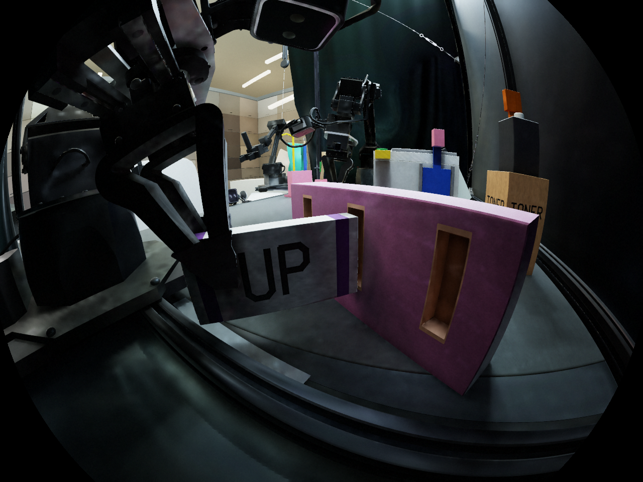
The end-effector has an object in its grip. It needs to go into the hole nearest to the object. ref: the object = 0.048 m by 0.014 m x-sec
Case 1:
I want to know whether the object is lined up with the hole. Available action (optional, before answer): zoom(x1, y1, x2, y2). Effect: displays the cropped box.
zoom(130, 80, 450, 400)
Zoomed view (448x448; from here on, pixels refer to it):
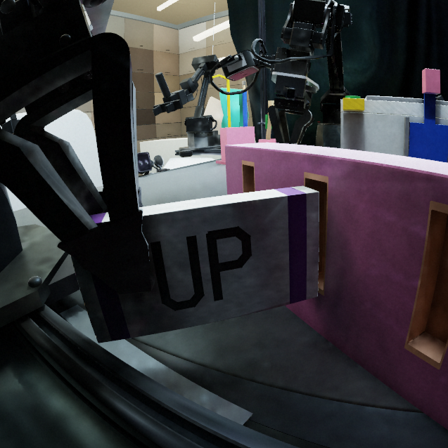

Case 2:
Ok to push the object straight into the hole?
Not yet. Swing the object's tail end 2.8° toward the bottom of the picture and 8.2° toward the viewer, pivoting on its leading end. Move the object 3 mm toward the top of the picture and 1 mm toward the viewer. Then slide it straight in.

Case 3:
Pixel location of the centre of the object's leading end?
[311, 242]

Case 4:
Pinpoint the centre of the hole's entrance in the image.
[314, 235]

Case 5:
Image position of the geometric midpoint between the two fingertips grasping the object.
[143, 281]

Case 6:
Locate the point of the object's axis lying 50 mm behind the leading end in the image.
[197, 263]

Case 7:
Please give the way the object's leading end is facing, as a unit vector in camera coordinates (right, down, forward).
[0.93, -0.15, 0.33]

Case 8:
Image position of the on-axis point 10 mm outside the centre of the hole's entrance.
[296, 239]

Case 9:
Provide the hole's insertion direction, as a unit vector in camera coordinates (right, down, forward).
[0.87, -0.17, 0.47]

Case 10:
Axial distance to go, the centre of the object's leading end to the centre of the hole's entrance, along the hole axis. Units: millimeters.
2 mm

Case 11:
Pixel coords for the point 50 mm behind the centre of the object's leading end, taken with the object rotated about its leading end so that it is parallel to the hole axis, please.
[201, 269]

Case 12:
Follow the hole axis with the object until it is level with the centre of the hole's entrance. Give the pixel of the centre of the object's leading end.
[315, 241]

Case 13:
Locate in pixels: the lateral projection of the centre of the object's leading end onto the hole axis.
[310, 236]
